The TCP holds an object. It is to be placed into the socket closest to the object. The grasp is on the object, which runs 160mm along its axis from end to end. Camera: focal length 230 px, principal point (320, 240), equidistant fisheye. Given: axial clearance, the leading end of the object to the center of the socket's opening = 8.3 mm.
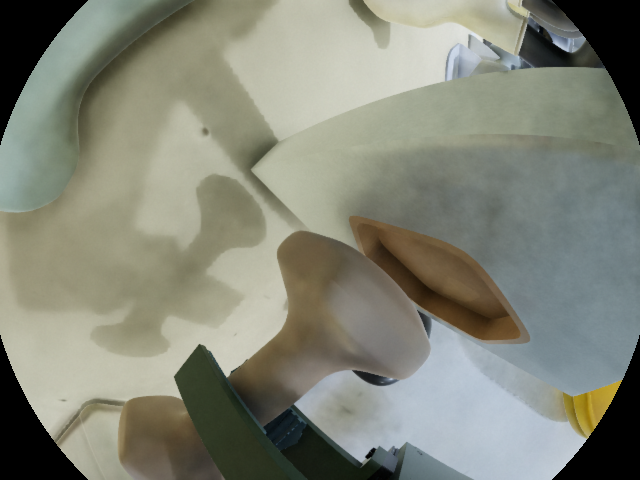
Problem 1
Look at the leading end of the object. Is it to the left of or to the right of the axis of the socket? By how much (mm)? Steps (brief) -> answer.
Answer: Leading end at (378, 279), socket at (431, 291)
Gap along the axis ≈ 8.3 mm
Pushed straight in, it lands at (390, 263)
Its miss has a component of 49.9 px to the left
Scale that way ≈ 2.39 px/mm
Offset = 49.9 / 2.39 = 20.9 mm
=> Left, 20.9 mm

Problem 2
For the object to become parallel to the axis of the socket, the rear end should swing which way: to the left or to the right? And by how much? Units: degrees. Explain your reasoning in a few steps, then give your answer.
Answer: Leading end at (378, 279)
50 mm back along its center line: (292, 363)
If it were straight, that would be at (301, 370)
The difference has a component of 10.3 px to the left
At about 2.38 px/mm, that's 10.3 / 2.38 = 4.3 mm
Its rear end leans asin(4.3 / 50) = 5° that way, so its leading end points to the right
=> Right, 5°

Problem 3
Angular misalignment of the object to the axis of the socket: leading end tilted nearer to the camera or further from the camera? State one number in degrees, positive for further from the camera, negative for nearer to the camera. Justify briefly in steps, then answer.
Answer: If it were straight, the object would be seen about 80° from end-on
It's seen about 78° from end-on
Its rear end leans 80 - 78 = 2° nearer to the camera, so its leading end points further from the camera
=> 2
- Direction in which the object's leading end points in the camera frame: [0.71, -0.69, 0.15]
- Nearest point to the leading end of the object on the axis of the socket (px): (419, 308)
